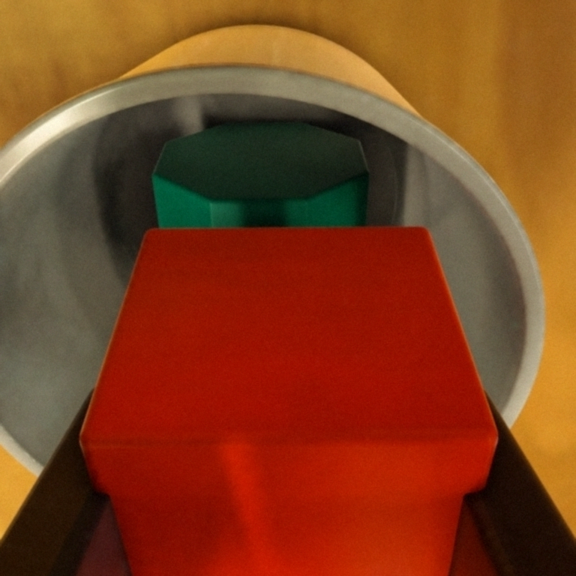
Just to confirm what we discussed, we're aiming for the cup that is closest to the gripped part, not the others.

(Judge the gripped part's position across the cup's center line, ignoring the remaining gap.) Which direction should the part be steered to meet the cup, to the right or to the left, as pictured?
It should be steered to the left.
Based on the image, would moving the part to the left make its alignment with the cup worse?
No
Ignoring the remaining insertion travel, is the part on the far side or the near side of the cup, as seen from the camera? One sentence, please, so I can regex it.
It is on the near side.
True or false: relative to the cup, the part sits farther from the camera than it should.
False
